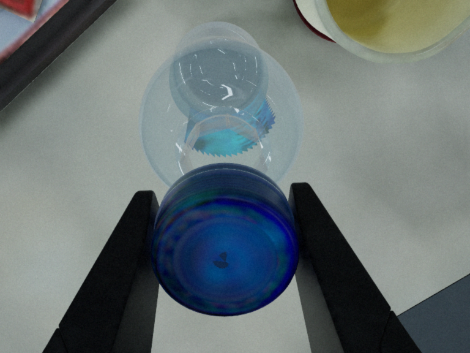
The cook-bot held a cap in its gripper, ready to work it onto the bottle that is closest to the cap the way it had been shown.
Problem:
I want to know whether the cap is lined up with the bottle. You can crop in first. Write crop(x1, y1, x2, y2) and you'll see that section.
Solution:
crop(110, 73, 390, 353)
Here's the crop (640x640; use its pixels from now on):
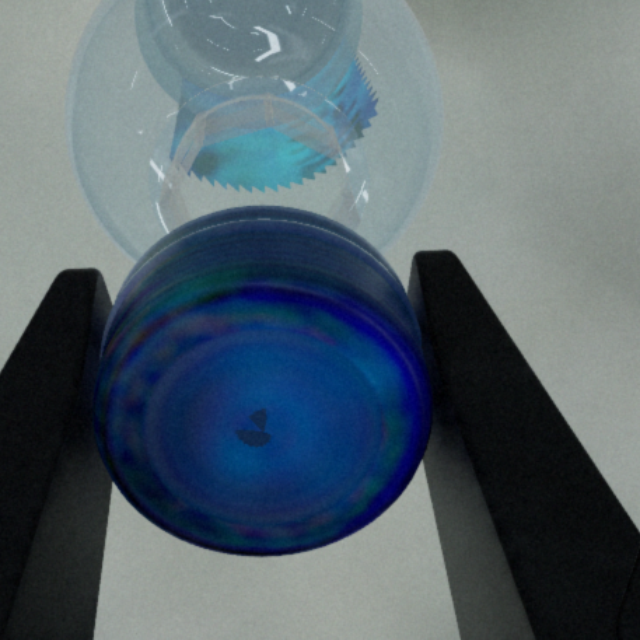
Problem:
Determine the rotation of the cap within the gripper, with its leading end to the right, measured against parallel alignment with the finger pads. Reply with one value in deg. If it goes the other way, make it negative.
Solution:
0
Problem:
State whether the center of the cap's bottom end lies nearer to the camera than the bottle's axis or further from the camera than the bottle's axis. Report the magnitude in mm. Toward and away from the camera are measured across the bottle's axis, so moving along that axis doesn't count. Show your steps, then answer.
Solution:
Leading end at (262, 343), bottle at (260, 213)
Gap along the axis ≈ 31.3 mm
Pushed straight on, it lands at (256, 226)
Its miss has a component of 12.5 px further from the camera
Scale that way ≈ 6.72 px/mm
Offset = 12.5 / 6.72 = 1.9 mm
Answer: 1.9 mm further
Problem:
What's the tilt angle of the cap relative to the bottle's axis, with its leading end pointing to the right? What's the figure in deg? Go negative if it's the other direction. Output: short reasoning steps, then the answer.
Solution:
Leading end at (262, 343)
10 mm back along its center line: (263, 396)
If it were straight, that would be at (265, 396)
The difference has a component of 1.9 px to the left
At about 10.35 px/mm, that's 1.9 / 10.35 = 0.2 mm
Its tail end leans asin(0.2 / 10) = 1° that way, so its leading end points to the right
Answer: +1
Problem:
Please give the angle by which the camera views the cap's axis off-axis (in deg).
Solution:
31
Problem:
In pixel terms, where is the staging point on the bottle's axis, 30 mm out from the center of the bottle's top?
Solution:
(266, 321)
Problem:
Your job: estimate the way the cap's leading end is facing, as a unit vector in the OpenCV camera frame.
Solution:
[-0.03, -0.41, 0.91]
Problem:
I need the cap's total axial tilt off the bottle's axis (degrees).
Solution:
1
